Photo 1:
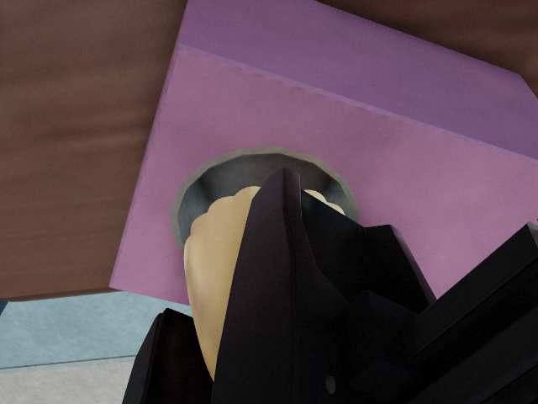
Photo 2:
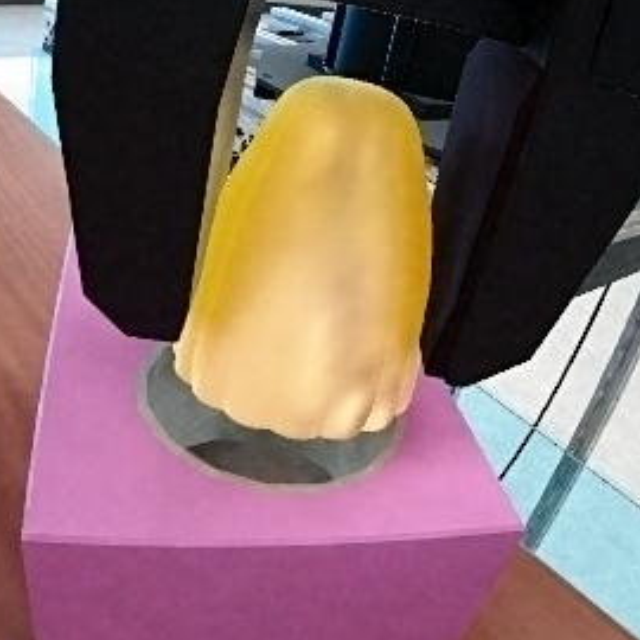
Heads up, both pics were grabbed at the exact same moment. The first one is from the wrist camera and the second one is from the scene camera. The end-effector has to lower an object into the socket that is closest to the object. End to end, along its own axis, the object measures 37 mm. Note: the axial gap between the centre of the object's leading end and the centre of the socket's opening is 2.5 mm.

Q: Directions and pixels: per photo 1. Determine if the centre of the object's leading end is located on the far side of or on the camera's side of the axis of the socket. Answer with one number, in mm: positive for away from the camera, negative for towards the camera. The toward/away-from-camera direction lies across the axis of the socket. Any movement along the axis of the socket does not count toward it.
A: 3
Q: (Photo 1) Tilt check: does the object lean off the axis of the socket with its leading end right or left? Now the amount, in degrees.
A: 3.9° left
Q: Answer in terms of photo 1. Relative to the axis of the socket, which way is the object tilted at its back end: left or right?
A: right
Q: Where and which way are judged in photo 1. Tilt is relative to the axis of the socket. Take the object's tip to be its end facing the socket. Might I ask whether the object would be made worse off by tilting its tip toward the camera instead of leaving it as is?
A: Yes
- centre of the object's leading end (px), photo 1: [269, 247]
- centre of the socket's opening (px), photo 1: [265, 226]
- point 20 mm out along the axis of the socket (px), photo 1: [266, 308]
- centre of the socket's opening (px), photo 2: [274, 393]
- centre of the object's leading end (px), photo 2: [293, 371]
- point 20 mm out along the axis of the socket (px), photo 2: [304, 254]
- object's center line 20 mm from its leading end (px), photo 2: [326, 225]
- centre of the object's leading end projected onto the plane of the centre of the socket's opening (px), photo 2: [290, 386]
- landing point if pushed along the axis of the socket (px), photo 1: [269, 238]
